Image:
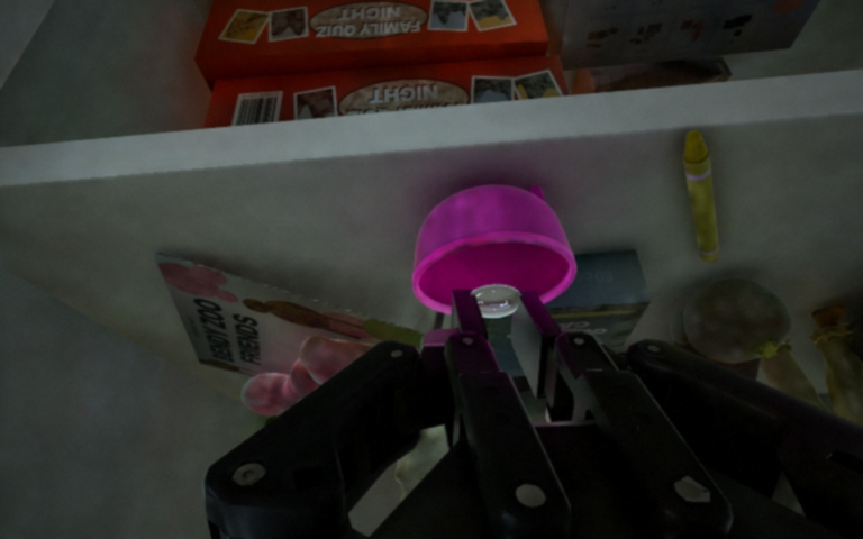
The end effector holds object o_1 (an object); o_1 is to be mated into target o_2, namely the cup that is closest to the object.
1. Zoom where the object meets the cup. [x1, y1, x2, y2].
[340, 150, 600, 410]
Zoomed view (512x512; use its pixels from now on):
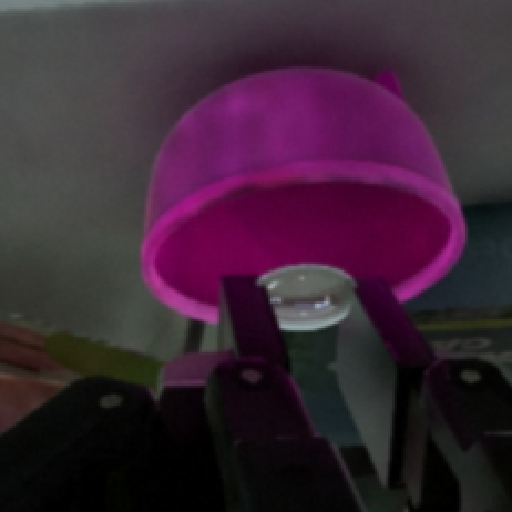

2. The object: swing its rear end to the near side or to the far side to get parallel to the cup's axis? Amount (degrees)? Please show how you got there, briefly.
Leading end at (301, 281)
10 mm back along its center line: (306, 333)
If it were straight, that would be at (307, 331)
The difference has a component of 1.4 px to the far side
At about 2.24 px/mm, that's 1.4 / 2.24 = 0.6 mm
Its rear end leans asin(0.6 / 10) = 3° that way, so its leading end points to the near side
Final answer: Near side, 3°

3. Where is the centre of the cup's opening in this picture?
(302, 263)

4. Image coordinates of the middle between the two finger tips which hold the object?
(297, 324)

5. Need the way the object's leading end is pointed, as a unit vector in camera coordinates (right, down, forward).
[-0.02, -0.90, 0.44]

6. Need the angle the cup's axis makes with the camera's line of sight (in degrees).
63°

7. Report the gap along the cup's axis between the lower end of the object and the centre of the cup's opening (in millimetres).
3.3 mm

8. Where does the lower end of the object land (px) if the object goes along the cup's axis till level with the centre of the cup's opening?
(299, 265)
